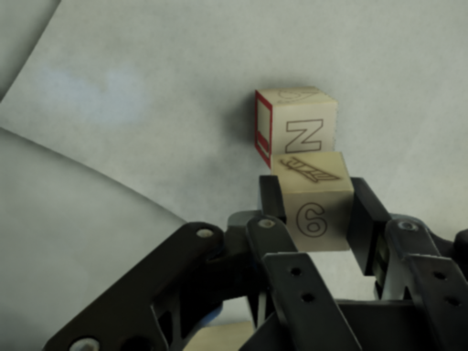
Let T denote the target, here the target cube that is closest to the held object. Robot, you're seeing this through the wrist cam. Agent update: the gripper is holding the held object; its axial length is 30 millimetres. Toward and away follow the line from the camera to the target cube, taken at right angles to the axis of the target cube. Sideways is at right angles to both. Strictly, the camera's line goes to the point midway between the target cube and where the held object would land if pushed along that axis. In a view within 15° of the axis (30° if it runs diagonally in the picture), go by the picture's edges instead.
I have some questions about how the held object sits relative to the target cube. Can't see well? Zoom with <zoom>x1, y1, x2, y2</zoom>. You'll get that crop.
<zoom>220, 50, 440, 270</zoom>
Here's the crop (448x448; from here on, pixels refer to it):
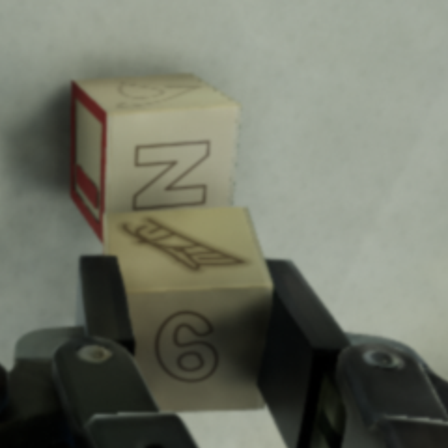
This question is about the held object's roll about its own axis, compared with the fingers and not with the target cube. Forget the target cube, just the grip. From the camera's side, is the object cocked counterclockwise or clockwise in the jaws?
counterclockwise
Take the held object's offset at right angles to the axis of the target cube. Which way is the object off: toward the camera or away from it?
Away from the camera, 13.3 mm.
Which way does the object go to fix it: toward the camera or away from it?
Toward the camera, 13.3 mm.
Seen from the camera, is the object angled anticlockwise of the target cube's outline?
Yes
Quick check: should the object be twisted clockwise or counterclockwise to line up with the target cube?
clockwise
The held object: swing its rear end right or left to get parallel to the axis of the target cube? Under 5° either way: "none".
Right
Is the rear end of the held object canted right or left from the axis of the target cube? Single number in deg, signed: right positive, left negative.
-15
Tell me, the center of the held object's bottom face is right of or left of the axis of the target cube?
Left
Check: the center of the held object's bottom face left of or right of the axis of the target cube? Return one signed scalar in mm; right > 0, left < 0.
-12.9
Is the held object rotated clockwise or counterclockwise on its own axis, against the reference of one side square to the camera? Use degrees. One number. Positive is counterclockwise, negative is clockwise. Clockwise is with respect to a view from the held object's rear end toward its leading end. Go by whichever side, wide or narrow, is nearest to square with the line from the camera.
-8
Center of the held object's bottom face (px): (173, 268)
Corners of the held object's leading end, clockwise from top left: (101, 212), (246, 204), (240, 321), (107, 326)
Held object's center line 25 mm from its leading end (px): (185, 339)
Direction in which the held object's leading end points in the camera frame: [0.05, -0.53, 0.85]
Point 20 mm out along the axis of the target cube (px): (207, 210)
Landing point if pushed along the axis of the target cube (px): (161, 254)
